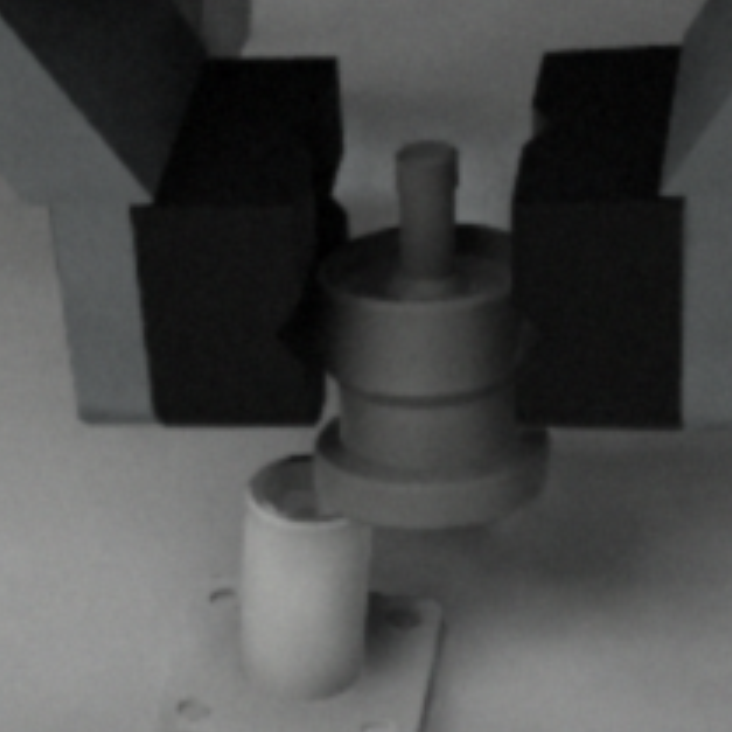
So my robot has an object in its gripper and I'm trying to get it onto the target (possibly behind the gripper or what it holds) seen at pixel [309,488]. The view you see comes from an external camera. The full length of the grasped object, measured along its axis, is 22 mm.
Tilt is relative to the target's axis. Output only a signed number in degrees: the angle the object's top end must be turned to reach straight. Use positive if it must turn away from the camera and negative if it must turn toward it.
-10

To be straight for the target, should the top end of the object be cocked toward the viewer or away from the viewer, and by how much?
Toward the viewer, 10°

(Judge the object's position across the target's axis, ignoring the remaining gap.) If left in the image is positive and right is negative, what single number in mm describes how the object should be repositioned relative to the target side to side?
+7.7 mm

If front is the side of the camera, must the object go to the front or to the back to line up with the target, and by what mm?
To the back, 4.3 mm.

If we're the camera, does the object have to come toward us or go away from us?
away from us

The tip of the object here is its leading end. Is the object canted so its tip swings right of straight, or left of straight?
Right

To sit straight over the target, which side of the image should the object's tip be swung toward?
Left

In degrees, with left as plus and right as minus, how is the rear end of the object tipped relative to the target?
+5°
